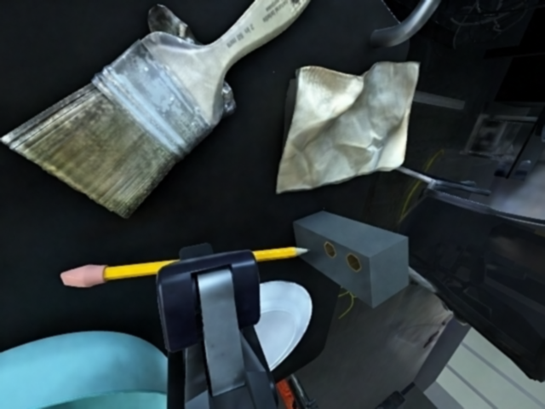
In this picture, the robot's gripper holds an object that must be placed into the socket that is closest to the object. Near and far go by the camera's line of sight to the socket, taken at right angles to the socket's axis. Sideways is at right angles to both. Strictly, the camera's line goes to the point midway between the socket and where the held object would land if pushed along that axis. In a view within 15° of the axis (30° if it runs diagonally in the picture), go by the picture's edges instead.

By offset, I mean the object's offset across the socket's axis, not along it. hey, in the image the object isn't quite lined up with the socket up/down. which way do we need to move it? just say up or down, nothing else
down
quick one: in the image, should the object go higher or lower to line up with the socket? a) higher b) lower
b
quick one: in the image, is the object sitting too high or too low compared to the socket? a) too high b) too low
a
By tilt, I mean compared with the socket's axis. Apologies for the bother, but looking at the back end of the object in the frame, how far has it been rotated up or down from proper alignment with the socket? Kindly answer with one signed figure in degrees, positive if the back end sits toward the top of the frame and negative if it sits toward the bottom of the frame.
+16°
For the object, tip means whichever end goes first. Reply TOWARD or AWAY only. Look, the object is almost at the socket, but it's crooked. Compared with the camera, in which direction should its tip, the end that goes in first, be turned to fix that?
AWAY
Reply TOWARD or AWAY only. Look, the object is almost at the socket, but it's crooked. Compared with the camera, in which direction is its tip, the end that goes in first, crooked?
TOWARD
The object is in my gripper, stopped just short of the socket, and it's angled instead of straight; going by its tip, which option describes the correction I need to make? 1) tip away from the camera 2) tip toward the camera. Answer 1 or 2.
1
